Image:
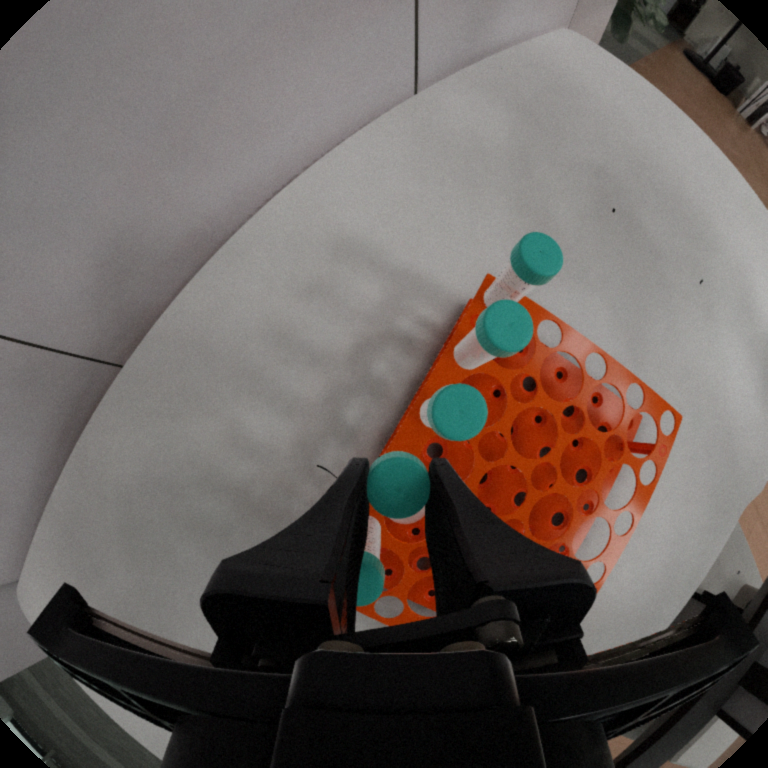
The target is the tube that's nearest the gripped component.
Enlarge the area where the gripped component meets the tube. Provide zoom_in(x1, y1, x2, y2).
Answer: zoom_in(330, 390, 480, 540)
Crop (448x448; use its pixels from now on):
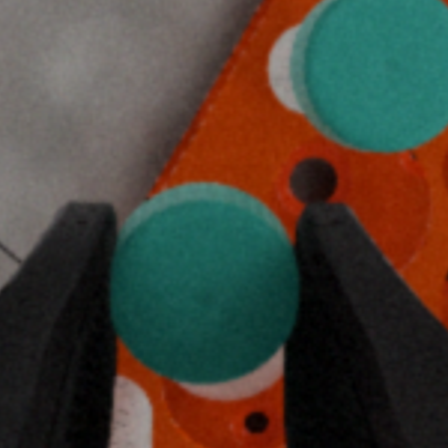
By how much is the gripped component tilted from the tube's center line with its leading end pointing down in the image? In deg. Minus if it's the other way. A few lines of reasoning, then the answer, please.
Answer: Leading end at x=202, y=273
10 mm back along its center line: x=203, y=295
If it were straight, that would be at x=205, y=292
The difference has a component of 3.4 px down in the image
At about 9.29 px/mm, that's 3.4 / 9.29 = 0.4 mm
Its back end leans asin(0.4 / 10) = 2° that way, so its leading end points up in the image
Answer: -2
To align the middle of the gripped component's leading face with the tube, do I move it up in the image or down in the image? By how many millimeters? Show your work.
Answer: Leading end at x=202, y=273, tube at x=227, y=333
Gap along the axis ≈ 3.0 mm
Pushed straight on, it lands at x=201, y=269
Its miss has a component of 64.6 px up in the image
Scale that way ≈ 8.26 px/mm
Offset = 64.6 / 8.26 = 7.8 mm
Answer: Down, 7.8 mm
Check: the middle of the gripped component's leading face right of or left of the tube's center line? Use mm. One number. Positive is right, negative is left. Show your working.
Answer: Leading end at x=202, y=273, tube at x=227, y=333
Gap along the axis ≈ 3.0 mm
Pushed straight on, it lands at x=201, y=269
Its miss has a component of 25.6 px left
Scale that way ≈ 8.58 px/mm
Offset = 25.6 / 8.58 = 3.0 mm
Answer: -3.0
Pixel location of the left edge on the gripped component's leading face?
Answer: x=108, y=273
